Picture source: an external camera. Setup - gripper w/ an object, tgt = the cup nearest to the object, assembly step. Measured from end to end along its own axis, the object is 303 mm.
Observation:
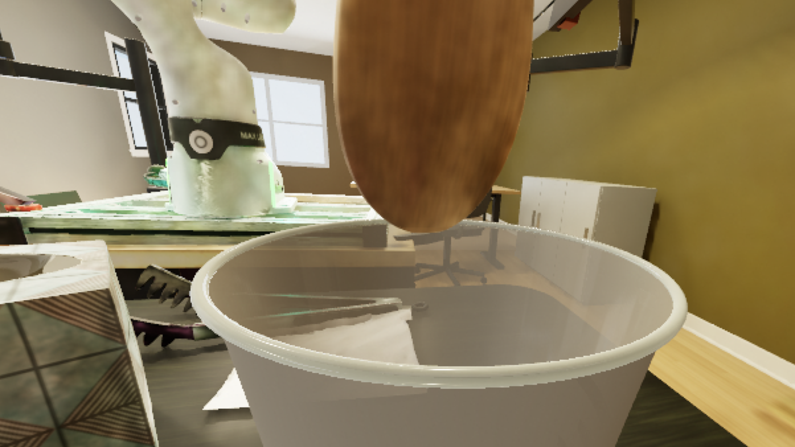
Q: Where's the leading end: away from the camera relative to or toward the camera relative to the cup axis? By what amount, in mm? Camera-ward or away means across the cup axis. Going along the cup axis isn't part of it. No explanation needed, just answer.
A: Away, 14 mm

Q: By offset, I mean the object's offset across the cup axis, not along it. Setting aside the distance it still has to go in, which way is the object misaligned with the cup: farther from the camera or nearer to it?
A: Farther

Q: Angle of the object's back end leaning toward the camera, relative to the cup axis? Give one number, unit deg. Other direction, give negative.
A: 2

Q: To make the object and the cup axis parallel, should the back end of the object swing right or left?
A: Left

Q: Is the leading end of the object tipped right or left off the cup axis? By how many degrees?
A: Left, 3°
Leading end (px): [422, 231]
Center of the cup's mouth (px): [454, 251]
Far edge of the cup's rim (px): [449, 219]
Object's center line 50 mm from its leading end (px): [438, 20]
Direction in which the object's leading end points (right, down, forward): [-0.12, 0.94, 0.33]
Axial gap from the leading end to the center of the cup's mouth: 2 mm
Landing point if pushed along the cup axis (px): [422, 237]
